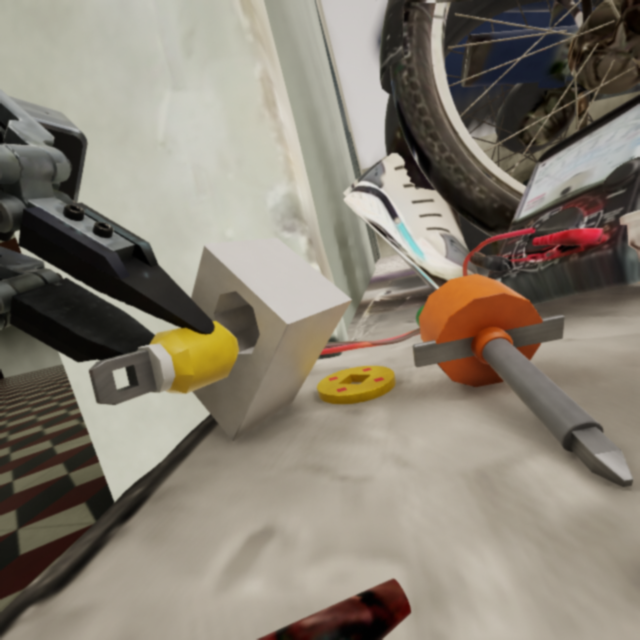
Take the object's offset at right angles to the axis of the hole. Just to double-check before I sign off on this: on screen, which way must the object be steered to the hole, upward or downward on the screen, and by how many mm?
Upward, 6.9 mm
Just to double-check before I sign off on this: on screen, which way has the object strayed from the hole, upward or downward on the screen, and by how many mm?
Downward, 6.9 mm
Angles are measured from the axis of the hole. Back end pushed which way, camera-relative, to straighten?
Away from the camera.
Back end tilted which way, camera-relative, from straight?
Toward the camera.
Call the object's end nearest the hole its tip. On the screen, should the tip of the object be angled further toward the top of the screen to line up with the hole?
Yes
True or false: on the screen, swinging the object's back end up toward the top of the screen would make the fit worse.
True
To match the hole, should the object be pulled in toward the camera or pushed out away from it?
Pushed out
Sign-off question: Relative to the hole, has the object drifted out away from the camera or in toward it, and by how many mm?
In toward the camera, 4.3 mm
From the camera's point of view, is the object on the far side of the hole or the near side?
The near side
